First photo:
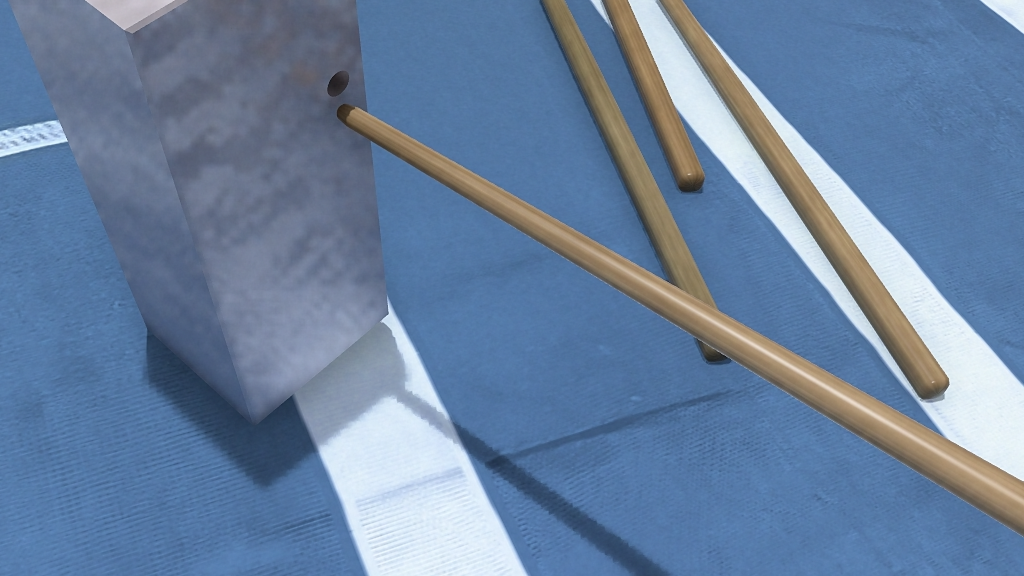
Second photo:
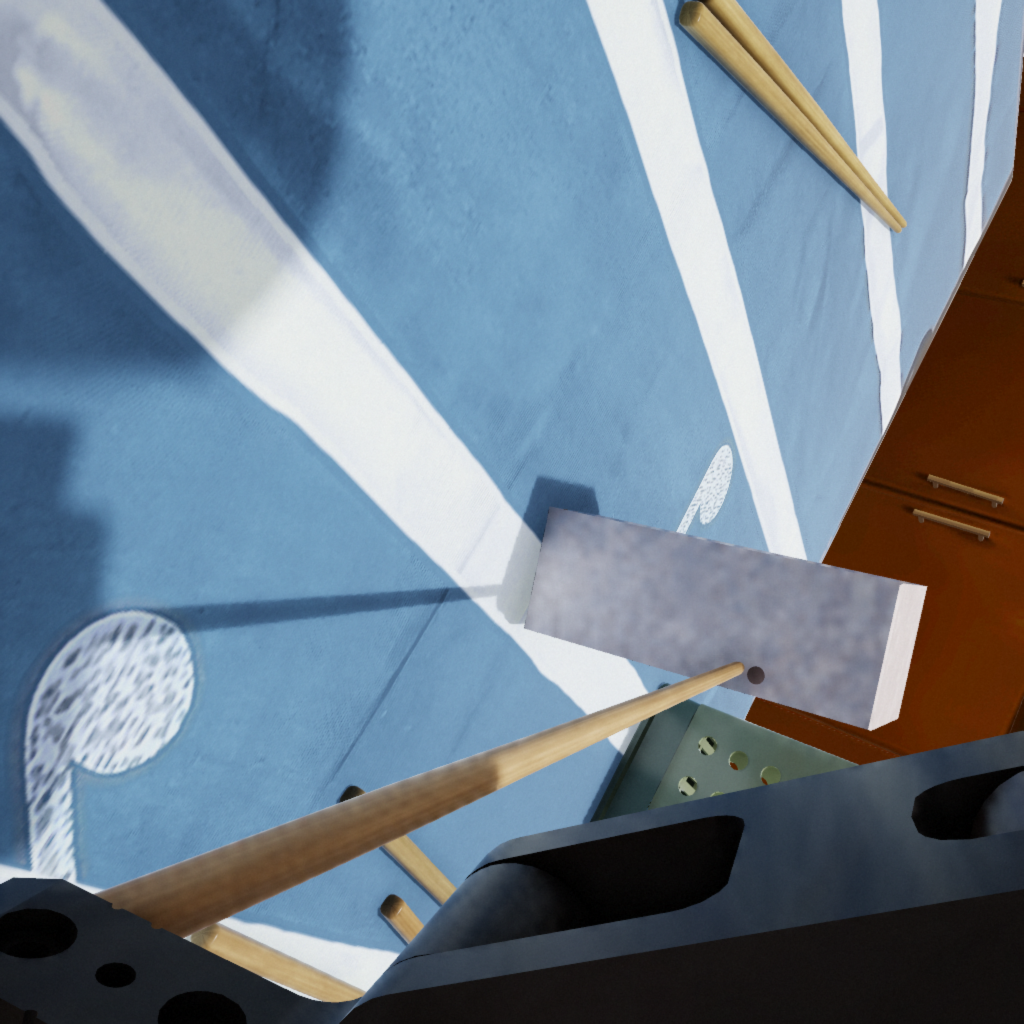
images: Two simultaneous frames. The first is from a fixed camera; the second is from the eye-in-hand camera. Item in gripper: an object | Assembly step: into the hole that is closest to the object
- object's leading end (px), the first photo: [340, 109]
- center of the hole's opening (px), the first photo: [338, 83]
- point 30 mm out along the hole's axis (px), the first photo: [464, 173]
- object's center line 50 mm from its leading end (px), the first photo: [571, 245]
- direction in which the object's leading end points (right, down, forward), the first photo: [-0.79, -0.49, 0.36]
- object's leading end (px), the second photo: [740, 666]
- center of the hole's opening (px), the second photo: [755, 675]
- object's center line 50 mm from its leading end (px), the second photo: [675, 693]
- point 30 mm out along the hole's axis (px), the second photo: [719, 681]
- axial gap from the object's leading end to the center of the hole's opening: 1 mm
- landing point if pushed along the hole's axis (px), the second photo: [741, 666]
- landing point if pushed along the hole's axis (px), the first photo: [335, 106]

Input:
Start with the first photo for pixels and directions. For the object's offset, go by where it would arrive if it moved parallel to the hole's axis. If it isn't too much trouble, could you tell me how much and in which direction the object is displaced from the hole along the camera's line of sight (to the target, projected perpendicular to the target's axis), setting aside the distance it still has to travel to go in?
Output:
3 mm away from the camera

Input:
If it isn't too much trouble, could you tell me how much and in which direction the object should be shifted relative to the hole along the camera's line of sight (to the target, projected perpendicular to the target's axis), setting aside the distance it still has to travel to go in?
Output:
3 mm toward the camera

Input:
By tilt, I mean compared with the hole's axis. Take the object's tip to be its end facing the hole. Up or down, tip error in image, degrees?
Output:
Down 4.7°

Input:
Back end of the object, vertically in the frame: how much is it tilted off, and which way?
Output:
4.7°, up

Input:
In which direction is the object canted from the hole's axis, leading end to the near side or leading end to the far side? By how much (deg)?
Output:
near side, 1.0 degrees

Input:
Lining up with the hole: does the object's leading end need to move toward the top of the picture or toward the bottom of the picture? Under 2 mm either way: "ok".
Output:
up

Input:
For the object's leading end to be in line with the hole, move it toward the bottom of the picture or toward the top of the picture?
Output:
up
